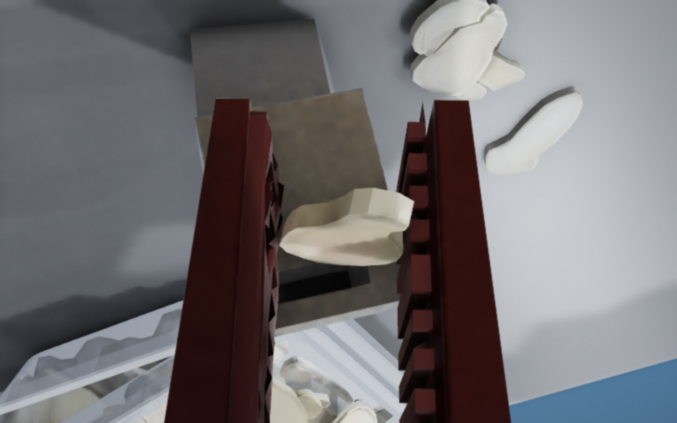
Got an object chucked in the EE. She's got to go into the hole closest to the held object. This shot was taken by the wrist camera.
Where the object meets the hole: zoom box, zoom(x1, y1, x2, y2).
zoom(210, 140, 420, 350)
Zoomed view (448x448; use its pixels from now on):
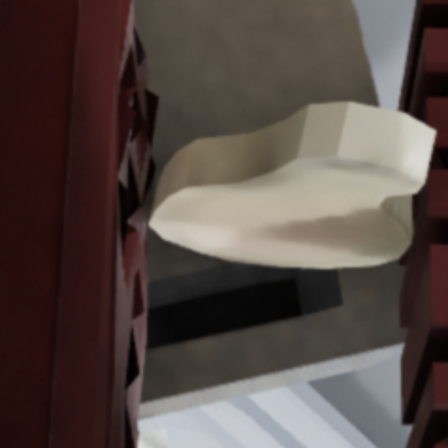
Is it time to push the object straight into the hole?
No. Roll the object 19 degrees counterclockwise, as seen from its tail end. Then push it straight in.
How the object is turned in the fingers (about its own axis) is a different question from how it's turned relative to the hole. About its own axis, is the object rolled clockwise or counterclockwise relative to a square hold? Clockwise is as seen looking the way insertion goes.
Clockwise
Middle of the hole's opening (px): (229, 297)
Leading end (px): (266, 246)
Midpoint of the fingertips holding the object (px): (281, 22)
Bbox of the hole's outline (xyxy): [110, 241, 346, 355]
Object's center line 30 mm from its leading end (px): (339, 151)
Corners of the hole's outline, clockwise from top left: (110, 289), (331, 241), (346, 305), (125, 355)
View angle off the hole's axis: 9 degrees
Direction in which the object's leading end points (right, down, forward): [-0.12, 0.21, 0.97]
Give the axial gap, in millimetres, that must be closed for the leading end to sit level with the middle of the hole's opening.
Hard to tell from nearly end-on: roughly 13 to 28 mm. A look from the side would settle it.
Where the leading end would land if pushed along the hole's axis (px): (226, 293)
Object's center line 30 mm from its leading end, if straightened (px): (343, 153)
